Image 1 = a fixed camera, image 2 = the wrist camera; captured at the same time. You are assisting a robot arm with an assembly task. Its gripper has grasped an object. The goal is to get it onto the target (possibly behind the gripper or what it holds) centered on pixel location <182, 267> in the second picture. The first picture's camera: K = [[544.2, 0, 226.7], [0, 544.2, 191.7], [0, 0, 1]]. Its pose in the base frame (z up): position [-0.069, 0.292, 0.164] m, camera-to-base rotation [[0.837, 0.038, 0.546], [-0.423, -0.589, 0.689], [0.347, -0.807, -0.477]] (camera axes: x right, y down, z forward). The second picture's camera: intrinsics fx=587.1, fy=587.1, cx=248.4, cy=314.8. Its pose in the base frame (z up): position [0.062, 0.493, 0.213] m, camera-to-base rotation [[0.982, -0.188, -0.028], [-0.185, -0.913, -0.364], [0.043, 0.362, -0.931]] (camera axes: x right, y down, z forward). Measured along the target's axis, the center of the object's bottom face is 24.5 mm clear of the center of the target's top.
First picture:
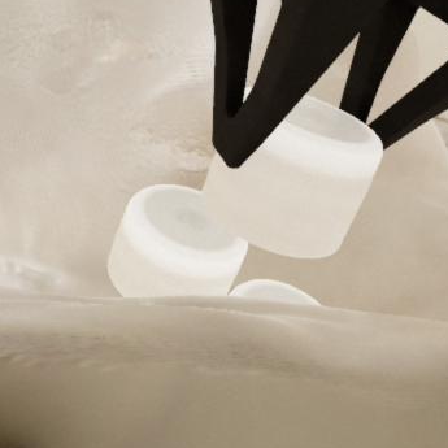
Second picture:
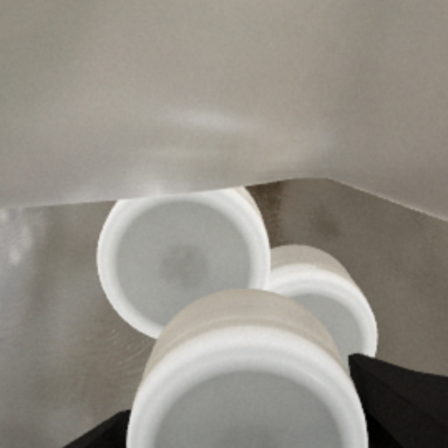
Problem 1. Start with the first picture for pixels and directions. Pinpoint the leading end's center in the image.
(271, 213)
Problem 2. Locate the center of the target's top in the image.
(191, 217)
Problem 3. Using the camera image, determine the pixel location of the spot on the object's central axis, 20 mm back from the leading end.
(291, 165)
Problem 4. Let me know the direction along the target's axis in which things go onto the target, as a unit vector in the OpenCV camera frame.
[-0.35, 0.81, 0.48]
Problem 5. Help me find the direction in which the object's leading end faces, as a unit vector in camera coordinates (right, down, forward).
[-0.31, 0.85, 0.43]
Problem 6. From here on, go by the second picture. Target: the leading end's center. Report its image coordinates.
(244, 382)
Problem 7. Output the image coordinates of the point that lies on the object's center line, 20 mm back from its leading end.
(246, 415)
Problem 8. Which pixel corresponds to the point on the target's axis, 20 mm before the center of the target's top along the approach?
(177, 289)
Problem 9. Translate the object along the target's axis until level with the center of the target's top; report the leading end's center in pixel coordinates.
(242, 346)
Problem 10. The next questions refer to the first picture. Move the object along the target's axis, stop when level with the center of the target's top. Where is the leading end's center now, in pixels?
(247, 263)
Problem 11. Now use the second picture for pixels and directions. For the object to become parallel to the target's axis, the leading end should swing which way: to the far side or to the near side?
near side
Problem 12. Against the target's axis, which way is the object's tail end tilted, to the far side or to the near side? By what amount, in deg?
4° to the near side
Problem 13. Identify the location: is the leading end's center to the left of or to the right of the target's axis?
right
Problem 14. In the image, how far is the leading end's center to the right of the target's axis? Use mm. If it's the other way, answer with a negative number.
19.0
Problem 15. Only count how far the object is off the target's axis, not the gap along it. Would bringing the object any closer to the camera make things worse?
No
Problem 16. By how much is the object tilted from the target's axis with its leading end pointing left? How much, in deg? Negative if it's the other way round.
-1
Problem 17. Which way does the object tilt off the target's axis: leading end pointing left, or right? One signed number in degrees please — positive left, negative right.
-1
